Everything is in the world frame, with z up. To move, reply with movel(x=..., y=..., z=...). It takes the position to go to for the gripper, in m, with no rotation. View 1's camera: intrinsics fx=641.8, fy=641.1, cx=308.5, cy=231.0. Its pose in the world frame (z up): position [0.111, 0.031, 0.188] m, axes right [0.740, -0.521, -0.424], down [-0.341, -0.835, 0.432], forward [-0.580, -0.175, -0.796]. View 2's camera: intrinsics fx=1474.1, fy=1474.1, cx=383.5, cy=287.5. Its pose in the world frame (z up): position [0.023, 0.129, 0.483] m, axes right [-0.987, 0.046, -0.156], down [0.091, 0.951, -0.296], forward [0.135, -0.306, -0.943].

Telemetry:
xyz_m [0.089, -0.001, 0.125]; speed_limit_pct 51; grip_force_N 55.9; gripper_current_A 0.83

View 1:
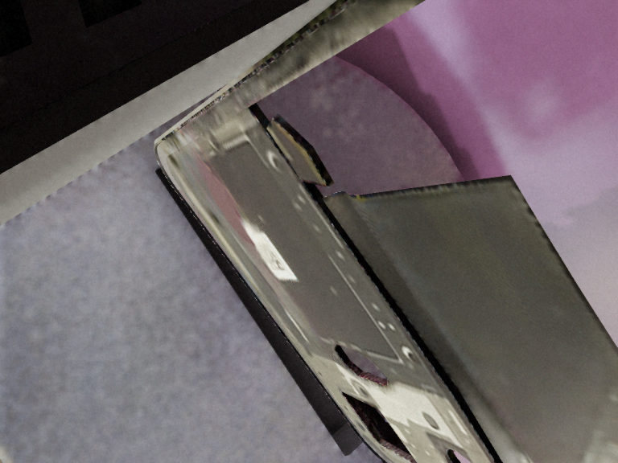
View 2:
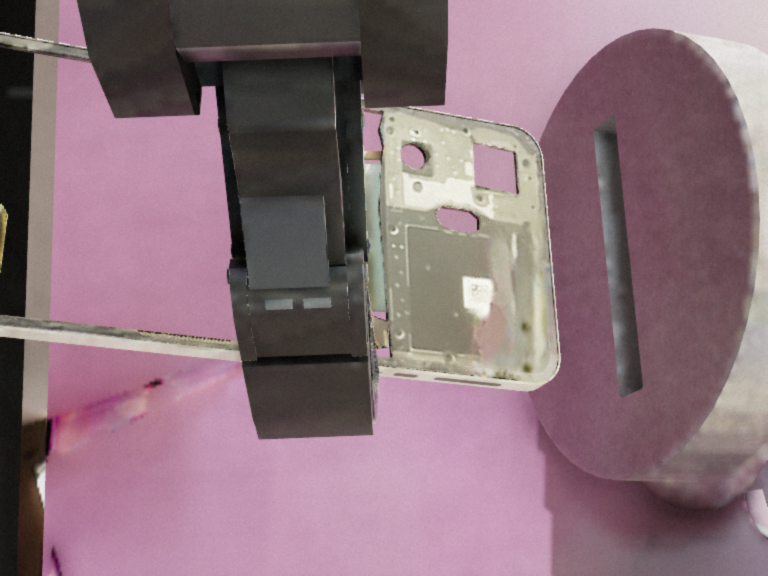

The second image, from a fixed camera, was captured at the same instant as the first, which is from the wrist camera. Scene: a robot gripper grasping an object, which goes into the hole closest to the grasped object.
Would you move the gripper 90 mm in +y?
movel(x=0.089, y=0.089, z=0.125)
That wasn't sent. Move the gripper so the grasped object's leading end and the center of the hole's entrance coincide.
movel(x=0.070, y=-0.007, z=0.105)
